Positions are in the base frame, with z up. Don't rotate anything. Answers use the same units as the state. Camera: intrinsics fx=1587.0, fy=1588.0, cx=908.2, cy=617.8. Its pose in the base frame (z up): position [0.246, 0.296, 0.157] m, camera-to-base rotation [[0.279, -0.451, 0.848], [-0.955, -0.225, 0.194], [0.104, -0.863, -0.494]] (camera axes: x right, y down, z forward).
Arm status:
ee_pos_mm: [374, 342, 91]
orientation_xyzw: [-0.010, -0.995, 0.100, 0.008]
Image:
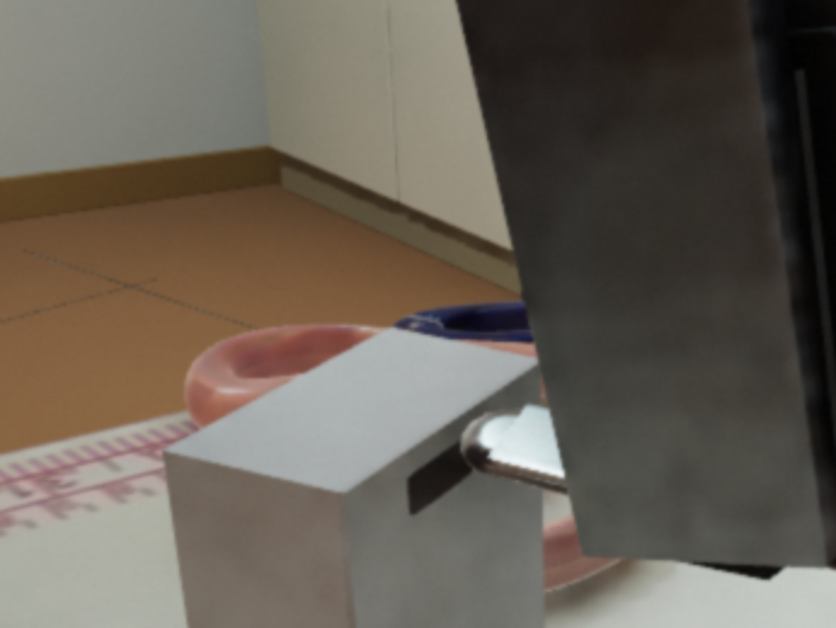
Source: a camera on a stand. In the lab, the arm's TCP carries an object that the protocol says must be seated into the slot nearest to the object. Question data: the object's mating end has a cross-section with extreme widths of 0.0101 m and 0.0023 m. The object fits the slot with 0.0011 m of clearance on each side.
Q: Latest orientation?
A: [-0.010, -0.995, 0.100, 0.008]
